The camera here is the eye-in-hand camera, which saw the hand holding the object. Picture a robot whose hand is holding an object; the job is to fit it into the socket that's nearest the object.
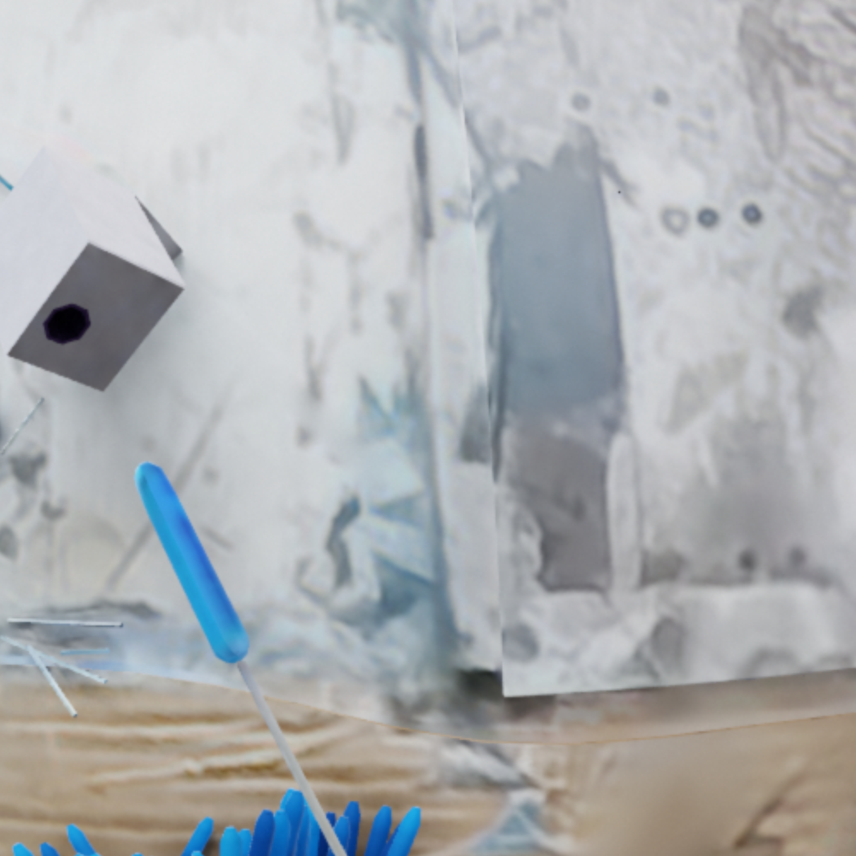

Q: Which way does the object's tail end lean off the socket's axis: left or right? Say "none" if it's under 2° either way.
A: none
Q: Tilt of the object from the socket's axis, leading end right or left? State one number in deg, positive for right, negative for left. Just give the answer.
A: -1
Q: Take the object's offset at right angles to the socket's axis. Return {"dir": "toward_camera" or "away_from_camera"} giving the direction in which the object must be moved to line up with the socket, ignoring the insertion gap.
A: {"dir": "toward_camera"}
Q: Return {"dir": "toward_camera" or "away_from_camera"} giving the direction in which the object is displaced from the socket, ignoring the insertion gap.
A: {"dir": "away_from_camera"}
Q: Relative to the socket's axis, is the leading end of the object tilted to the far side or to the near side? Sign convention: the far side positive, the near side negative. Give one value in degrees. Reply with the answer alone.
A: 0
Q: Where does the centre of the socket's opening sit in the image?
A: (67, 324)
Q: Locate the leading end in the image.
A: (144, 467)
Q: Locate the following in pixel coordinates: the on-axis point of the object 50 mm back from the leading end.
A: (252, 687)
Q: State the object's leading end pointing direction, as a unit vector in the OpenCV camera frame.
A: [-0.42, -0.65, 0.63]
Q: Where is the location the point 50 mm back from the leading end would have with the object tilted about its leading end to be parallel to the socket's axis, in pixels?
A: (246, 689)
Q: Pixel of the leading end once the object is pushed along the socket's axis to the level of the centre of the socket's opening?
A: (85, 334)
